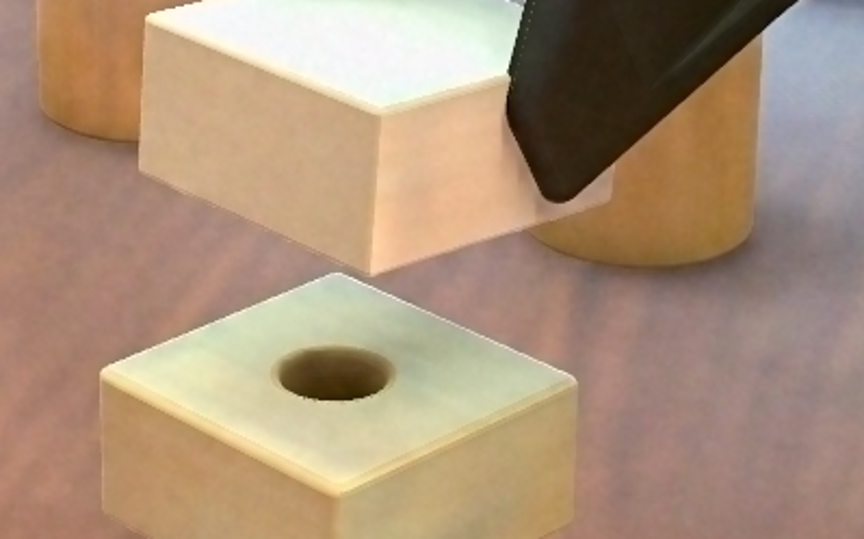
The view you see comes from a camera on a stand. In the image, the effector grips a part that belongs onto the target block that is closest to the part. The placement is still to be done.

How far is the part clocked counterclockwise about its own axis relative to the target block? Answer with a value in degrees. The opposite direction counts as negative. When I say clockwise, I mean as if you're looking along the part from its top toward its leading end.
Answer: -1

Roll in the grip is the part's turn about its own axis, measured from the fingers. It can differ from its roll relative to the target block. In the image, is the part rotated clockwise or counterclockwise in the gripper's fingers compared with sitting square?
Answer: clockwise

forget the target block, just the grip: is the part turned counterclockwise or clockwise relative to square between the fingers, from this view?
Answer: clockwise

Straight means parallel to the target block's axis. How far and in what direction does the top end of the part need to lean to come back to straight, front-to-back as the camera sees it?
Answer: 3° toward the camera

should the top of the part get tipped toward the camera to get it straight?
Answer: yes

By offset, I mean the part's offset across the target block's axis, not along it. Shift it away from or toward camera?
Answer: Toward

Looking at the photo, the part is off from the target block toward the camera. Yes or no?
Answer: No

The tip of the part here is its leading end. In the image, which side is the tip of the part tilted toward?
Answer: Left

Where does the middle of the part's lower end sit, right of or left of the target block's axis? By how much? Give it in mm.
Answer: 2.9 mm right

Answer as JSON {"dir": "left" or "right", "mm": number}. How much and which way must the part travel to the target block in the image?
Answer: {"dir": "left", "mm": 2.9}

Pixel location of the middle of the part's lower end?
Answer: [373, 188]

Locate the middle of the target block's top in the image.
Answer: [338, 372]

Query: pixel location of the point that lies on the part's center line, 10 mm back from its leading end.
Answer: [381, 79]

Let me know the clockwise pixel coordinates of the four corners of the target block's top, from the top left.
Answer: [92, 368], [335, 266], [587, 375], [341, 493]

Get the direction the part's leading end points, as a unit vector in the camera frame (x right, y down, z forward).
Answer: [-0.03, 0.94, 0.35]

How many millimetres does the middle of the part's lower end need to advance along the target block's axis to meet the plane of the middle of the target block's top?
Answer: 16.5 mm

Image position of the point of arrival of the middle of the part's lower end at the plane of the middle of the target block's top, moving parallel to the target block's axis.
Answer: [371, 358]
